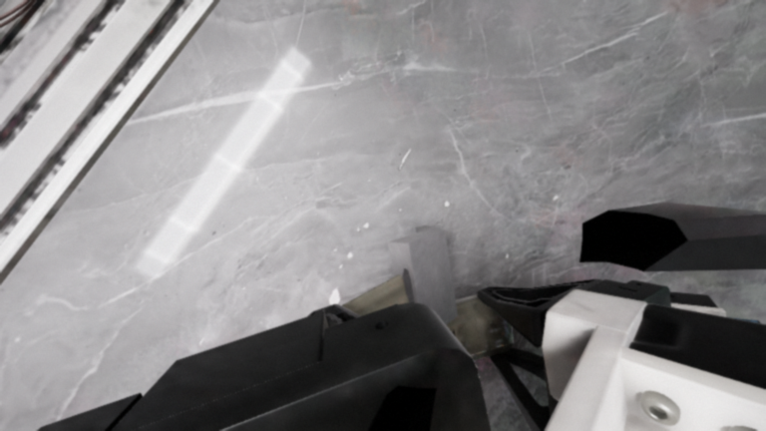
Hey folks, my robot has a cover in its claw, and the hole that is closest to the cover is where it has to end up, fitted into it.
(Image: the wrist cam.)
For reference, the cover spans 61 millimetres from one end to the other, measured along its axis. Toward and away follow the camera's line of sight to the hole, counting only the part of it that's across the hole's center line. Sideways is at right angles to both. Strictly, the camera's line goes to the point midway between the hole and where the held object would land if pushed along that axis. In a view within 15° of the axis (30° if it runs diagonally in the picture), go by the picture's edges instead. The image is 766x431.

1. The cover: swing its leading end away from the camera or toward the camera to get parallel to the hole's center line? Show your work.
If it were straight, the cover would be seen about 52° from end-on
It's seen about 62° from end-on
Its back end leans 62 - 52 = 10° away from the camera, so its leading end points toward the camera
Answer: Away
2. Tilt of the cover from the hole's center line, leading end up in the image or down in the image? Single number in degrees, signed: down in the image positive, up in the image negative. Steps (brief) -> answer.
Leading end at (407, 291)
20 mm back along its center line: (381, 306)
If it were straight, that would be at (382, 303)
The difference has a component of 1.9 px down in the image
At about 1.83 px/mm, that's 1.9 / 1.83 = 1.0 mm
Its back end leans asin(1.0 / 20) = 3° that way, so its leading end points up in the image
Answer: -3
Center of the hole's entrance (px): (409, 290)
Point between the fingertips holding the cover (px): (333, 333)
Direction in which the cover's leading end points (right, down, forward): [0.80, -0.30, 0.51]
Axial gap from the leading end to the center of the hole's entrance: 1.4 mm
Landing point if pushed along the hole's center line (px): (408, 290)
